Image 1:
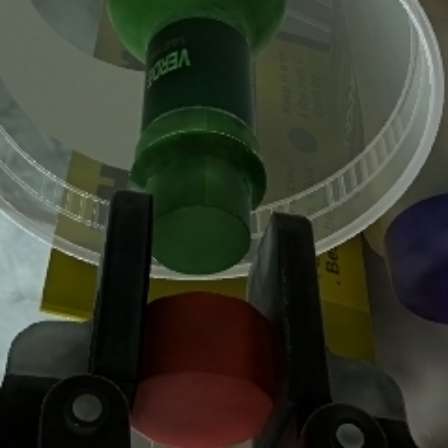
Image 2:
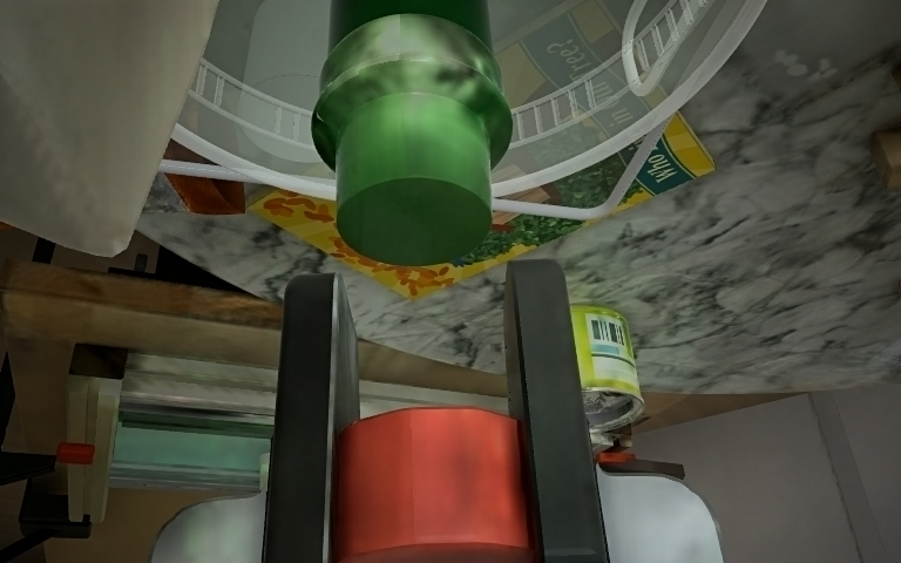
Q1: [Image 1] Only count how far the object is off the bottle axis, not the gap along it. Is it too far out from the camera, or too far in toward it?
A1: Too far in toward the camera, 7 mm.
